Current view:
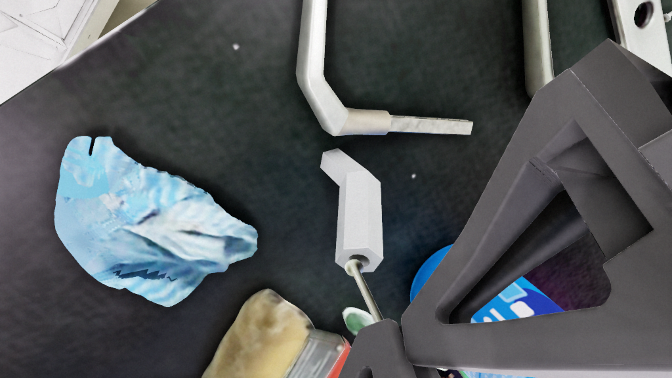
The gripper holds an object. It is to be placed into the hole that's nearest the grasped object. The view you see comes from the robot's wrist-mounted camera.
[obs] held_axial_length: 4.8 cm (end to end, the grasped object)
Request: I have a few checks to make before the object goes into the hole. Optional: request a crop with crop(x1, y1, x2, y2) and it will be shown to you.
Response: crop(280, 230, 400, 350)
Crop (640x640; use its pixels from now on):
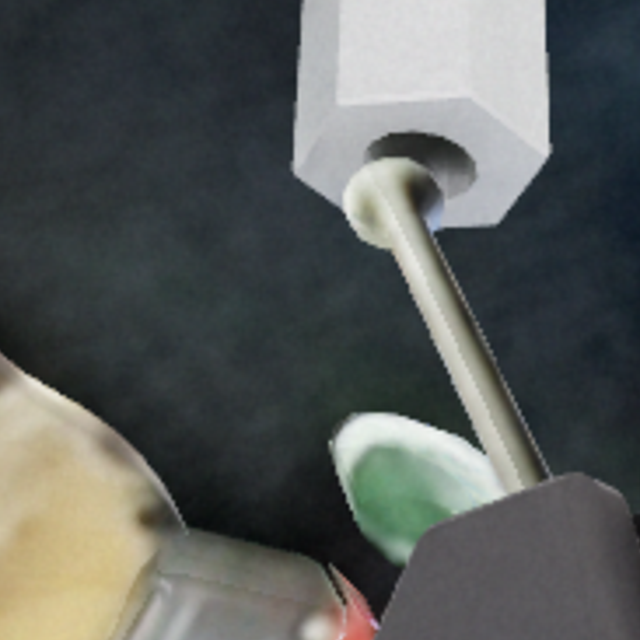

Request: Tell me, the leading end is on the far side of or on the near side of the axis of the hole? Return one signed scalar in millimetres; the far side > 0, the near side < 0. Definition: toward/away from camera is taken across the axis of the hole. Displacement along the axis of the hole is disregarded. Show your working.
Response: Leading end at (391, 196), hole at (419, 167)
Gap along the axis ≈ 2.4 mm
Pushed straight in, it lands at (392, 169)
Its miss has a component of 3.5 px to the far side
Scale that way ≈ 7.75 px/mm
Offset = 3.5 / 7.75 = 0.5 mm
Answer: 0.5

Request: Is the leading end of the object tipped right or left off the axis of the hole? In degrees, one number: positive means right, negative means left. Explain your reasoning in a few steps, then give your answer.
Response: Leading end at (391, 196)
20 mm back along its center line: (471, 383)
If it were straight, that would be at (385, 447)
The difference has a component of 84.0 px right
At about 15.06 px/mm, that's 84.0 / 15.06 = 5.6 mm
Its rear end leans asin(5.6 / 20) = 16° that way, so its leading end points left
Answer: -16

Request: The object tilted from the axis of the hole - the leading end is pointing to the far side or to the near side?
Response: far side
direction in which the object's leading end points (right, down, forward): [-0.23, -0.45, 0.86]
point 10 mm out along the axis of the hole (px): (418, 284)
